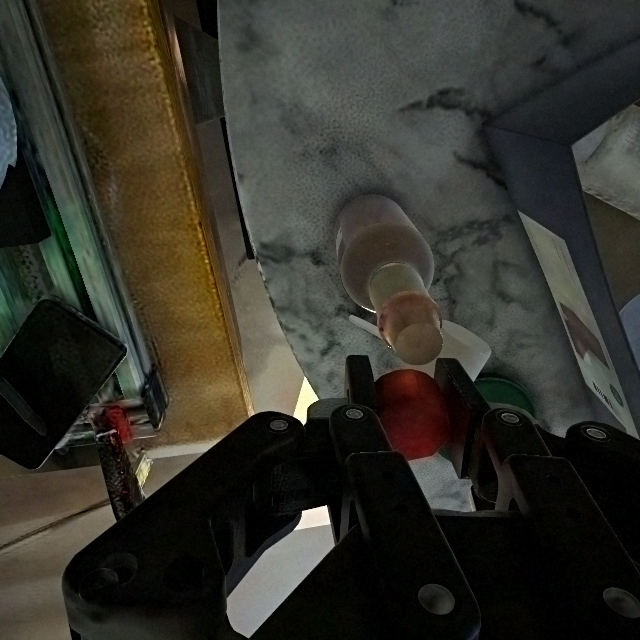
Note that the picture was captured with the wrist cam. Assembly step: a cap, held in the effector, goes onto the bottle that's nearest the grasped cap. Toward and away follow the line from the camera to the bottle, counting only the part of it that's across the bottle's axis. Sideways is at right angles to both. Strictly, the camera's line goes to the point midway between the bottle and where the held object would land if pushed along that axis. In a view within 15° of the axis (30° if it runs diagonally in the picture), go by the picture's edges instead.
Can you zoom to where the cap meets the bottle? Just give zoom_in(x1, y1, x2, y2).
zoom_in(290, 280, 450, 440)
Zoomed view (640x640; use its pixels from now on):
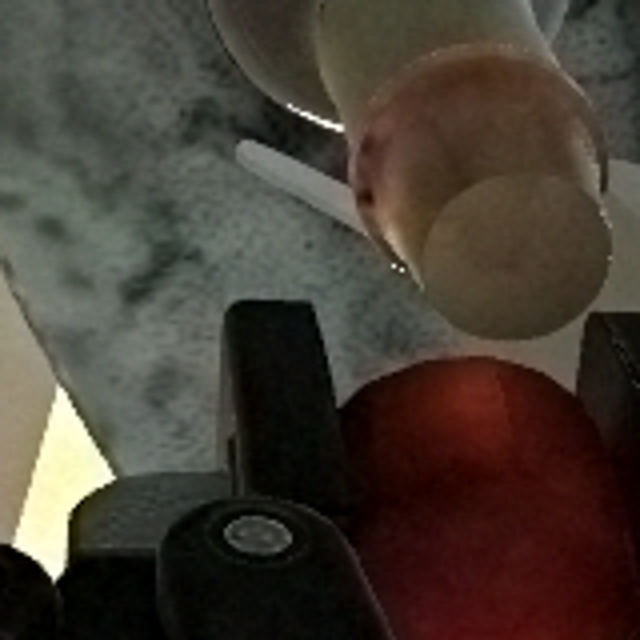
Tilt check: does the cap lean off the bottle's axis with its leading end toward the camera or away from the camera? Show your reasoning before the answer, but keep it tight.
Leading end at (453, 480)
10 mm back along its center line: (471, 566)
If it were straight, that would be at (474, 555)
The difference has a component of 11.0 px away from the camera
At about 10.99 px/mm, that's 11.0 / 10.99 = 1.0 mm
Its rear end leans asin(1.0 / 10) = 6° that way, so its leading end points toward the camera
Answer: toward
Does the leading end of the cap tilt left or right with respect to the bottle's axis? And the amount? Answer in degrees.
right, 3 degrees
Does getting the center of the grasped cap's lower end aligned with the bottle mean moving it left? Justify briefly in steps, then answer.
Leading end at (453, 480), bottle at (516, 259)
Gap along the axis ≈ 32.4 mm
Pushed straight on, it lands at (397, 289)
Its miss has a component of 122.4 px left
Scale that way ≈ 10.77 px/mm
Offset = 122.4 / 10.77 = 11.4 mm
Answer: no
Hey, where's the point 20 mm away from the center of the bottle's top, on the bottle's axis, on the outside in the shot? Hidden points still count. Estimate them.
(561, 367)
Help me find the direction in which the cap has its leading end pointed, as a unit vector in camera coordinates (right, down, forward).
[0.00, -0.51, 0.86]
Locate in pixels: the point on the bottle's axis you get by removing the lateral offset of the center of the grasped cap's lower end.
(594, 446)
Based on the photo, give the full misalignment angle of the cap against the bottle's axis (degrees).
6 degrees
